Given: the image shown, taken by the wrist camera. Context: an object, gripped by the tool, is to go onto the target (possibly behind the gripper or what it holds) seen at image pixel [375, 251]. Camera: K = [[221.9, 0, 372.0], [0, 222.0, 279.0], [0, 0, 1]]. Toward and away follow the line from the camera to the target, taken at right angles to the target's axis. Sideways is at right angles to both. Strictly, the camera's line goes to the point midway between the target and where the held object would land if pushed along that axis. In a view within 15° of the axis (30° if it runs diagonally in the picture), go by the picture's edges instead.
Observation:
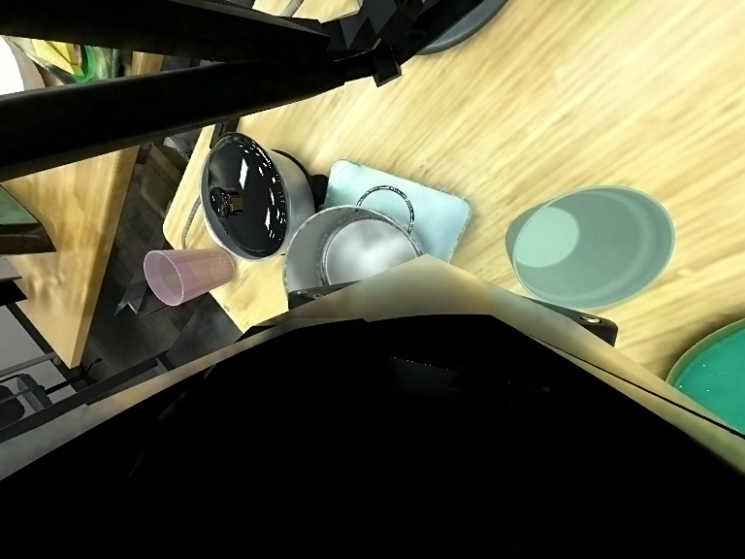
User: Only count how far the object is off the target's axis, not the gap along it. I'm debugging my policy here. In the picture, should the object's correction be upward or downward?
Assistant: Upward
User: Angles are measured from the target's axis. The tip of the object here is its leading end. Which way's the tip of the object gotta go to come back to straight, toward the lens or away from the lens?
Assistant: Toward
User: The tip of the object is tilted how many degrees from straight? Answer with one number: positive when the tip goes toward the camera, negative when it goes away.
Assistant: -5°
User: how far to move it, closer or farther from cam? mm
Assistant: closer, 6.8 mm
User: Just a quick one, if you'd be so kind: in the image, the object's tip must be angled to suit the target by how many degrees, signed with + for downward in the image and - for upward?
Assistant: +3°
